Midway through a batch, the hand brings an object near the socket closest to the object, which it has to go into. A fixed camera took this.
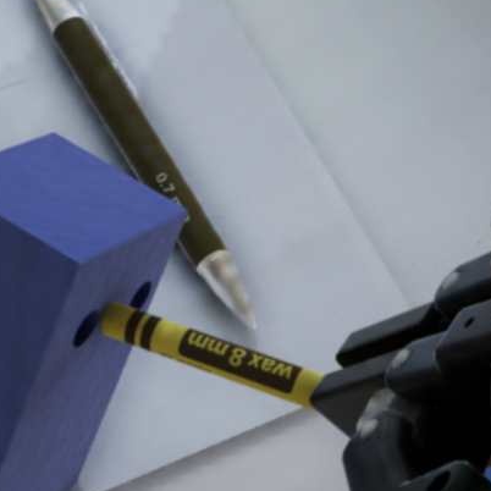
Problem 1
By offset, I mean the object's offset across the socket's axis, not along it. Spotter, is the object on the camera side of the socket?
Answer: No
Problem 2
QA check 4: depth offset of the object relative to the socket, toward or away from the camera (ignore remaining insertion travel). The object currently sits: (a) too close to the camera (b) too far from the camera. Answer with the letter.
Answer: b
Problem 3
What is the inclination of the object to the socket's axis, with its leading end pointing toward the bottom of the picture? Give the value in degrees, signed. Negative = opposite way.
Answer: 11
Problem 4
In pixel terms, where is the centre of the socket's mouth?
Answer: (86, 328)
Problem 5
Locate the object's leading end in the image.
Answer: (109, 318)
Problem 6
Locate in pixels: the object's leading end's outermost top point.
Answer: (115, 301)
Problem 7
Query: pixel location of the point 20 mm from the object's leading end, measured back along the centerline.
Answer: (186, 345)
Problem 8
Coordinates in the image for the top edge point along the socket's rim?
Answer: (97, 310)
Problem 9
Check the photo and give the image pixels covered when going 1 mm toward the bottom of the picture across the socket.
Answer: 4.4
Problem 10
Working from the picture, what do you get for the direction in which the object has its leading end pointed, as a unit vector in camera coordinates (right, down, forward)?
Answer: [-0.88, -0.30, 0.37]
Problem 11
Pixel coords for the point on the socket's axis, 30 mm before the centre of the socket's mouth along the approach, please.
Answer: (195, 396)
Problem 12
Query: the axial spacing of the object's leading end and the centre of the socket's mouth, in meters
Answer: 0.0016
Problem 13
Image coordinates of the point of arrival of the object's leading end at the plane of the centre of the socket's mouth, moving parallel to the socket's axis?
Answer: (103, 314)
